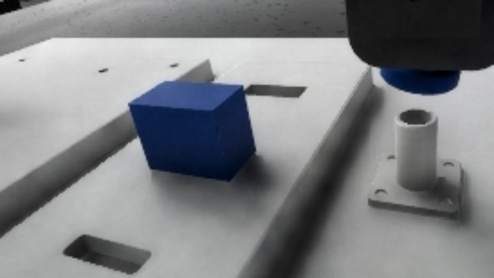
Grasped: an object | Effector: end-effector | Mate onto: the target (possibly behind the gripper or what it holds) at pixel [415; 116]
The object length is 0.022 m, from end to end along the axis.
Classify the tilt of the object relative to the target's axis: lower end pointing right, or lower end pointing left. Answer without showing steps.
left

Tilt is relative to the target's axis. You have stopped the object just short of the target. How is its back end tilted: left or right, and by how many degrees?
Right, 9°

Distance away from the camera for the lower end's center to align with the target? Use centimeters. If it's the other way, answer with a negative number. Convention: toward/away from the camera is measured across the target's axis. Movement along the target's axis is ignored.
0.39

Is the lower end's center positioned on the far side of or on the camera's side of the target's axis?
camera's side

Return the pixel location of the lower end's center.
(417, 77)

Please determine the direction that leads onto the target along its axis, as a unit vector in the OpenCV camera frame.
[0.12, 0.91, 0.40]

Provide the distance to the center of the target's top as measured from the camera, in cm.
8.2 cm

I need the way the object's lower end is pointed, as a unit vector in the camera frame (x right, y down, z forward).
[-0.03, 0.89, 0.46]

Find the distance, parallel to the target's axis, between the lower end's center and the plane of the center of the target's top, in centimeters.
1.01 cm

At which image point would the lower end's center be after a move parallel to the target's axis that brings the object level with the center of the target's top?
(418, 126)
